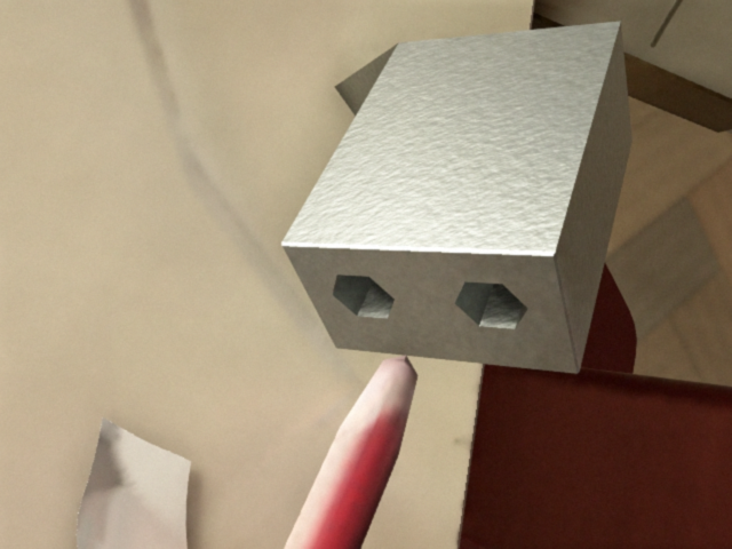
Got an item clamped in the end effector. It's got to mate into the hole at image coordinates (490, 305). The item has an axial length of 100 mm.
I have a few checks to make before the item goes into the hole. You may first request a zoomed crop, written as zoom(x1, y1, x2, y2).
zoom(270, 149, 670, 549)
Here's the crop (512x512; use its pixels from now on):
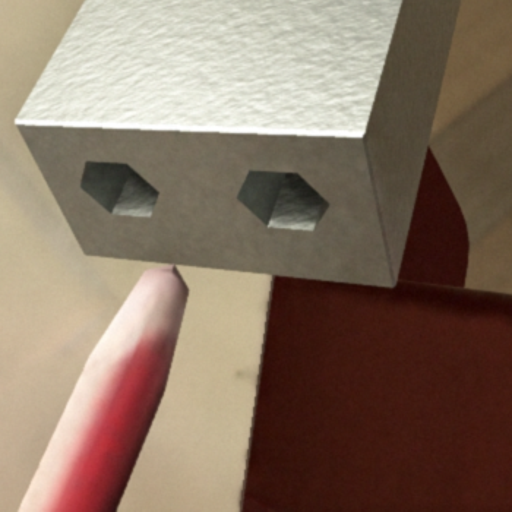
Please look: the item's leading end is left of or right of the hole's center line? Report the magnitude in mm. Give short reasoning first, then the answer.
Leading end at [174, 263], hole at [282, 201]
Gap along the axis ≈ 10.5 mm
Pushed straight in, it lands at [202, 192]
Its miss has a component of 77.1 px left
Scale that way ≈ 8.8 px/mm
Offset = 77.1 / 8.8 = 8.8 mm
So: 8.8 mm left
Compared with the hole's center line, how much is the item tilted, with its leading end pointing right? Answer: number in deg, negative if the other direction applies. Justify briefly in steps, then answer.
Leading end at [174, 263]
20 mm back along its center line: [104, 426]
If it were straight, that would be at [110, 423]
The difference has a component of 5.3 px left
At about 10.14 px/mm, that's 5.3 / 10.14 = 0.5 mm
Its rear end leans asin(0.5 / 20) = 1° that way, so its leading end points right
So: 1
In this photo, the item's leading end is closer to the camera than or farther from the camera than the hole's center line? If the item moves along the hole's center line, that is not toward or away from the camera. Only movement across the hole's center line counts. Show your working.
Leading end at [174, 263], hole at [282, 201]
Gap along the axis ≈ 10.5 mm
Pushed straight in, it lands at [202, 192]
Its miss has a component of 19.6 px farther from the camera
Scale that way ≈ 5.28 px/mm
Offset = 19.6 / 5.28 = 3.7 mm
So: farther
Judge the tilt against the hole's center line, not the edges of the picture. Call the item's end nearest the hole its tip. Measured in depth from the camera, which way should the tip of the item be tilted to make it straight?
Away from the camera
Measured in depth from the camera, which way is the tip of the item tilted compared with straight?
Toward the camera
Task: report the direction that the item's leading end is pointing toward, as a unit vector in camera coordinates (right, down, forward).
[0.38, -0.75, 0.54]
